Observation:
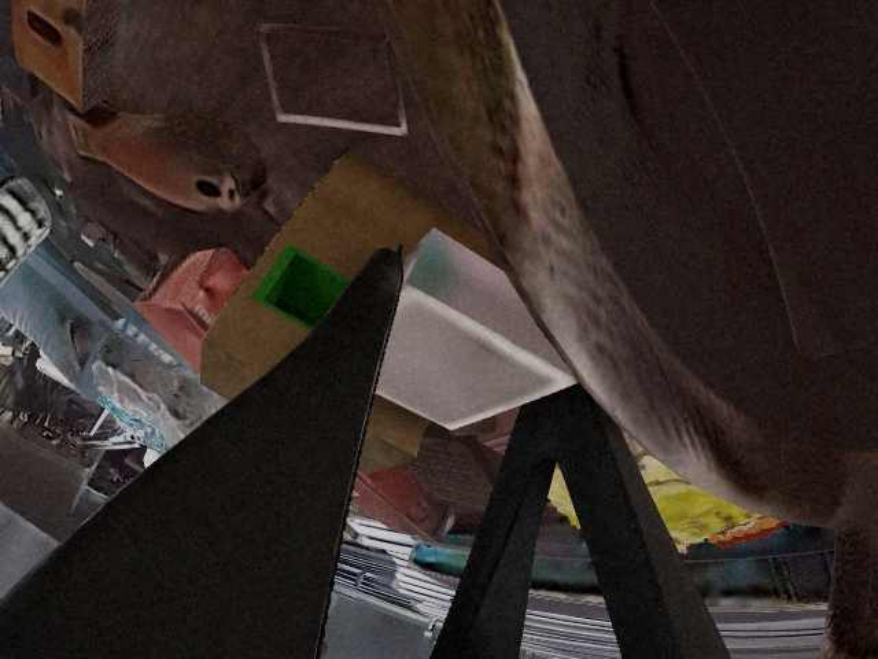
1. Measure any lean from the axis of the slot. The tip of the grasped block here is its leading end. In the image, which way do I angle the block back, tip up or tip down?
Tip down
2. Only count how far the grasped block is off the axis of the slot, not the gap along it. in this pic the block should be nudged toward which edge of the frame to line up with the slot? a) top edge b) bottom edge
a
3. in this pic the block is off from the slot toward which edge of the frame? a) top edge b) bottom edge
b
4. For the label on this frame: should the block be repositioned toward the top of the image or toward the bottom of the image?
Top
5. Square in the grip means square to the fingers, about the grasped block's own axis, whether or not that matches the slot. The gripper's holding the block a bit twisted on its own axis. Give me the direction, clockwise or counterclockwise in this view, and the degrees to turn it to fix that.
Counterclockwise, 4°
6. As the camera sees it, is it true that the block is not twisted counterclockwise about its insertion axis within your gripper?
Yes
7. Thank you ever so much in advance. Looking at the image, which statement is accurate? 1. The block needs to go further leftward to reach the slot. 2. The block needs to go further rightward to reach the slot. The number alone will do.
1
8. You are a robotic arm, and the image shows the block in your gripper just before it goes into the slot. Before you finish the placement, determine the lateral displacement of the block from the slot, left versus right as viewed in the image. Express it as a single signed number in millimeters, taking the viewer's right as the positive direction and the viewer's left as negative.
+14.3 mm
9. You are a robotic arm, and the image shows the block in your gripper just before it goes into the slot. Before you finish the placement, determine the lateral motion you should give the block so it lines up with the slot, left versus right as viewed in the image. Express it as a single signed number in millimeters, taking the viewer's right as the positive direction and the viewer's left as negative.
-14.3 mm
